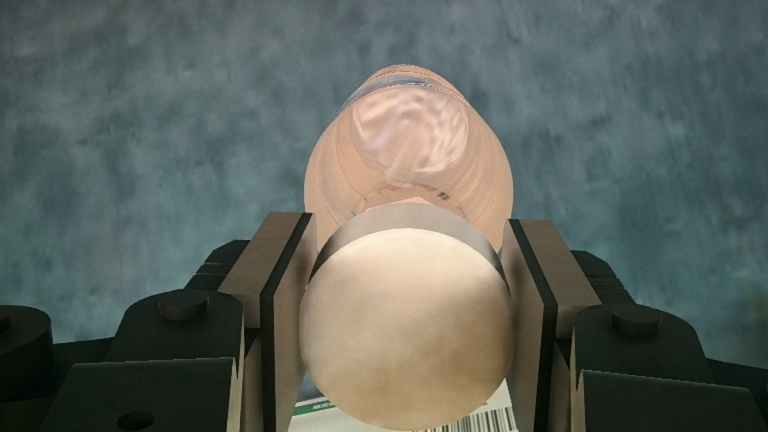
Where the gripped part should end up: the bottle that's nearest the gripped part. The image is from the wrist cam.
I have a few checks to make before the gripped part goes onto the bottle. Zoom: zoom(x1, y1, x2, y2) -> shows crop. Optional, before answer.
zoom(230, 70, 570, 410)
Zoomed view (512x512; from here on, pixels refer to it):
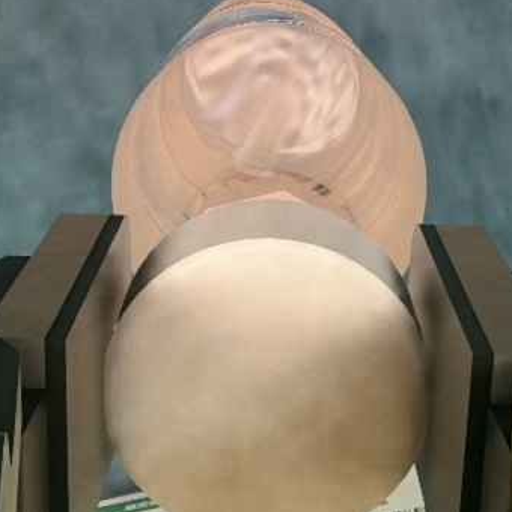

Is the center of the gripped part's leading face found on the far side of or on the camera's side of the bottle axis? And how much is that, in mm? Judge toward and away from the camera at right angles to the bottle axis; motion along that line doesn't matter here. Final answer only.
Camera's side, 2 mm

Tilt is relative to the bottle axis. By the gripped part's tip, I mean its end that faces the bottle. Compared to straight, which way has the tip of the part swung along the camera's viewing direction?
Toward the camera
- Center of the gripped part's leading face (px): (267, 343)
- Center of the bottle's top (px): (268, 290)
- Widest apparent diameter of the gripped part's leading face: 299 px
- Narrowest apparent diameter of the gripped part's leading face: 277 px
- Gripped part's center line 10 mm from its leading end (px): (266, 383)
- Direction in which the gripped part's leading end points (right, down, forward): [0.03, -0.28, 0.96]
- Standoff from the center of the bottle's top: 25 mm
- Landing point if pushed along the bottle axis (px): (267, 277)
